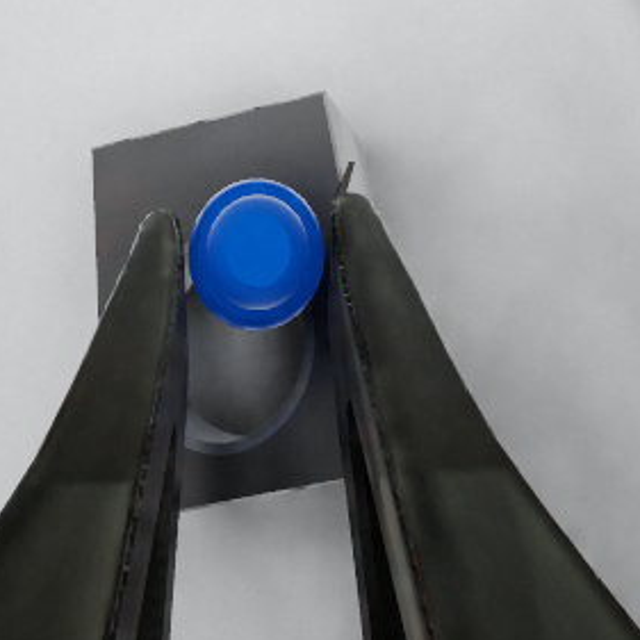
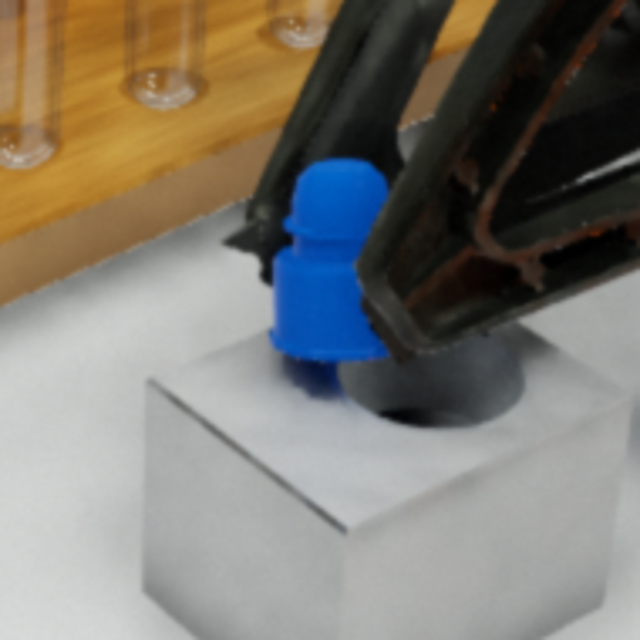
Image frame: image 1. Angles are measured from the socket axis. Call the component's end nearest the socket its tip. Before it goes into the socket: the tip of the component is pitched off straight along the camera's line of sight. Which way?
Away from the lens
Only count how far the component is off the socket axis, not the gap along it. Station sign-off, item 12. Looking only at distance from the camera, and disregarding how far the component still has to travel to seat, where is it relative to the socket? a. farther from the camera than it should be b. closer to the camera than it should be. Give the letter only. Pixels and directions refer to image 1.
b
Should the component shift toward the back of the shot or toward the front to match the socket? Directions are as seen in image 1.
Toward the back
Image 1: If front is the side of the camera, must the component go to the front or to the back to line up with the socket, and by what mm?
To the back, 3.3 mm.
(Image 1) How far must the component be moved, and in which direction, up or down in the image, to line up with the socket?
9.7 mm down
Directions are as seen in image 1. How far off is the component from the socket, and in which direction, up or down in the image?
9.7 mm up
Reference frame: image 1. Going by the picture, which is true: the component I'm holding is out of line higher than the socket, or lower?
higher
